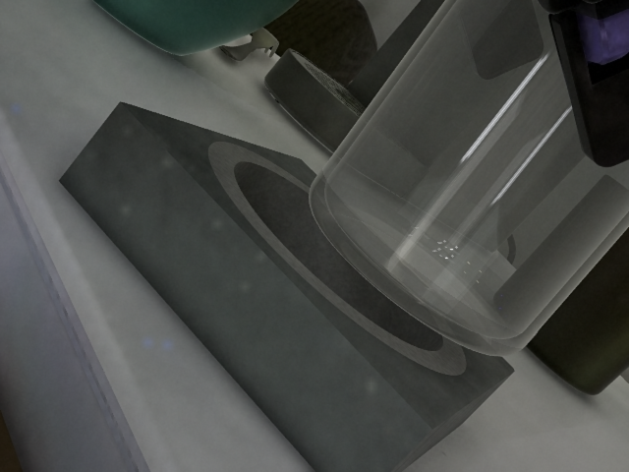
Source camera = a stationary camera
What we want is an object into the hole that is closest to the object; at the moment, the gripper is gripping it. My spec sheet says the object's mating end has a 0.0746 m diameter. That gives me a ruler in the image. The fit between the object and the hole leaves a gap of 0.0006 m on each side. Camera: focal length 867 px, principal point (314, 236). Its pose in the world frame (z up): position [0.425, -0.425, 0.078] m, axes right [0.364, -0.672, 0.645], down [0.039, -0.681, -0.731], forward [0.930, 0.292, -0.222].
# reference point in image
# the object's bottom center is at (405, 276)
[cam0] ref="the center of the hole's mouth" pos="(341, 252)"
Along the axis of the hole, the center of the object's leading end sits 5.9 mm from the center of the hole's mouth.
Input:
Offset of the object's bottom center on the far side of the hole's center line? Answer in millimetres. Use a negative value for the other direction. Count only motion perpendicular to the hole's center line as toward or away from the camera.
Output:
7
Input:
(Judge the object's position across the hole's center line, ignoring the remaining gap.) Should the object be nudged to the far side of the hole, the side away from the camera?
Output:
No
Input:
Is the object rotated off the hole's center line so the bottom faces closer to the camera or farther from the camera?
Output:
farther
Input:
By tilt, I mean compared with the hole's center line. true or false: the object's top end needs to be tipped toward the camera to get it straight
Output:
false
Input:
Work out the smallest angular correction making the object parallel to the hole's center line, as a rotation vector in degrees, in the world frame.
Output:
[4, 3, 0]
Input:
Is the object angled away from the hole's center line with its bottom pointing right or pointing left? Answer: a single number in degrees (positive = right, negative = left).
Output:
4
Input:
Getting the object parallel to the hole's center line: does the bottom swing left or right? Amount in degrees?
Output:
left, 4 deg
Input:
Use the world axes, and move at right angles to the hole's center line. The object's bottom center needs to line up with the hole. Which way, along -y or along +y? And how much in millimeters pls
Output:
+y, 16 mm
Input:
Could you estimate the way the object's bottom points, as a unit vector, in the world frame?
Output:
[0.05, -0.06, -1.00]
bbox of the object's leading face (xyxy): [307, 201, 502, 360]
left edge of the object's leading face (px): (310, 202)
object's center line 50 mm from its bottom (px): (518, 134)
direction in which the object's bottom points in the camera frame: [-0.58, 0.77, 0.25]
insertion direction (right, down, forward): [-0.65, 0.73, 0.22]
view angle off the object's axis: 77 deg
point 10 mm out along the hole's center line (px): (364, 226)
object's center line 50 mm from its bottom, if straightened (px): (529, 143)
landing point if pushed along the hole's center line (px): (392, 291)
